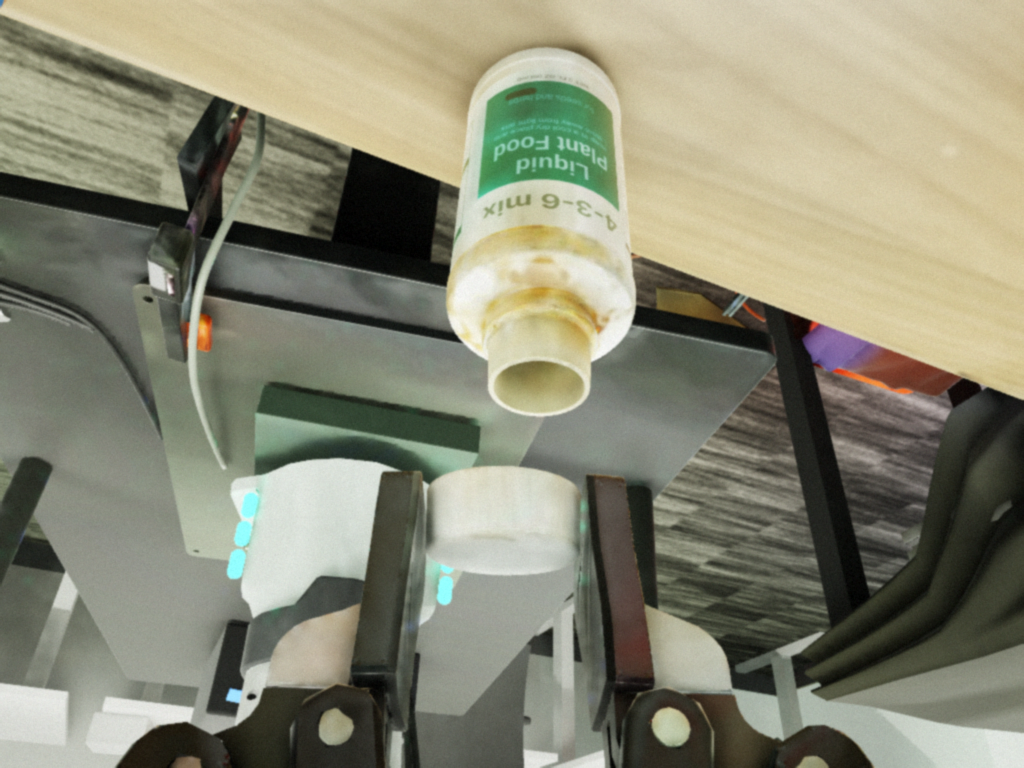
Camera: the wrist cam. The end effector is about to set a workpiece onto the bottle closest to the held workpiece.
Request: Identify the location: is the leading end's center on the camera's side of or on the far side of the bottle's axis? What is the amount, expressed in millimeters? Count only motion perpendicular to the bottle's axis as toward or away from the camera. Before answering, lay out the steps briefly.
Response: Leading end at (503, 493), bottle at (538, 389)
Gap along the axis ≈ 29.5 mm
Pushed straight on, it lands at (509, 360)
Its miss has a component of 27.8 px towards the camera
Scale that way ≈ 2.91 px/mm
Offset = 27.8 / 2.91 = 9.6 mm
Answer: 9.6 mm to the camera's side

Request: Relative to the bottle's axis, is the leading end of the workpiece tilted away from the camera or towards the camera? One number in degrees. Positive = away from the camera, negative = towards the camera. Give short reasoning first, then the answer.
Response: Leading end at (503, 493)
10 mm back along its center line: (502, 548)
If it were straight, that would be at (501, 546)
The difference has a component of 3.2 px away from the camera
At about 2.43 px/mm, that's 3.2 / 2.43 = 1.3 mm
Its back end leans asin(1.3 / 10) = 7° that way, so its leading end points towards the camera
Answer: -7

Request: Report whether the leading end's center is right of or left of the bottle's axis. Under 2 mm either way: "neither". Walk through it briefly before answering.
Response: Leading end at (503, 493), bottle at (538, 389)
Gap along the axis ≈ 29.5 mm
Pushed straight on, it lands at (509, 360)
Its miss has a component of 30.6 px left
Scale that way ≈ 4.92 px/mm
Offset = 30.6 / 4.92 = 6.2 mm
Answer: left

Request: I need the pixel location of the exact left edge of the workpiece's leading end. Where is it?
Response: (427, 492)

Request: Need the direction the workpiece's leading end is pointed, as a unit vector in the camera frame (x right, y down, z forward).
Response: [0.02, -0.88, 0.47]
